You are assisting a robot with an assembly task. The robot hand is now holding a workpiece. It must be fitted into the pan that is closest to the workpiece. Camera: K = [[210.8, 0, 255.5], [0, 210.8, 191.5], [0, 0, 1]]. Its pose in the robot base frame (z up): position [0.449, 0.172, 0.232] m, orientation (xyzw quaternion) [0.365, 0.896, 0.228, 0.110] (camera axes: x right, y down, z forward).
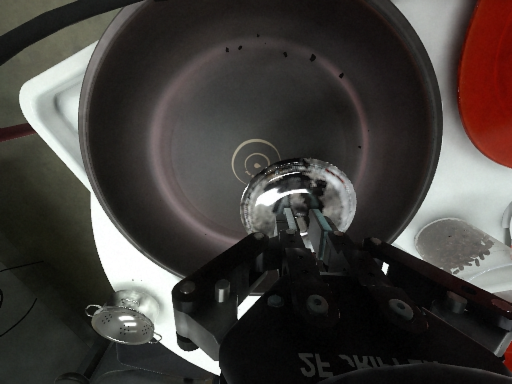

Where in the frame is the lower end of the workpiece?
(296, 211)
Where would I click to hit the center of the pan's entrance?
(256, 189)
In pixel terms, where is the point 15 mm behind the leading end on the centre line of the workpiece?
(299, 222)
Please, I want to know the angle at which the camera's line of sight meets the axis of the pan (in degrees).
29°
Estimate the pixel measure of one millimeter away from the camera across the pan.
1.0
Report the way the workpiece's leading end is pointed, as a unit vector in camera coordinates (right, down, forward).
[0.03, -0.47, 0.88]
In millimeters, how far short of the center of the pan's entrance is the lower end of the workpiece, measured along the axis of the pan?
20.5 mm
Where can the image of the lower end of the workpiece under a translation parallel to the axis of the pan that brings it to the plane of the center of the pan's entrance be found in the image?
(293, 199)
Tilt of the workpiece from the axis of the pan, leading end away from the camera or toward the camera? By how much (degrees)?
away, 1°
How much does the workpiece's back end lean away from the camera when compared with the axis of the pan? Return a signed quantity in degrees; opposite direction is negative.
-1
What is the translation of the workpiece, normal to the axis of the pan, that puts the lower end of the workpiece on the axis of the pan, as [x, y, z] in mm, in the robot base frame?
[18.5, -31.4, 0.0]
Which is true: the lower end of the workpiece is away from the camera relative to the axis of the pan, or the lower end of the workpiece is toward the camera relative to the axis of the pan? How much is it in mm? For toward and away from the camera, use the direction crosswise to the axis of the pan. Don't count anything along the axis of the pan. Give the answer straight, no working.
away, 13.7 mm
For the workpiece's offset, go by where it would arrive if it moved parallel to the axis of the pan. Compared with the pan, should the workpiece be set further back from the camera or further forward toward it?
Further forward
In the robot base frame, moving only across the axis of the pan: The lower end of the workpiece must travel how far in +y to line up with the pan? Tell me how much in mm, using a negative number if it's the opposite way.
-31.4
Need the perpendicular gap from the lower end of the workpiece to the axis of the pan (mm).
36.4 mm
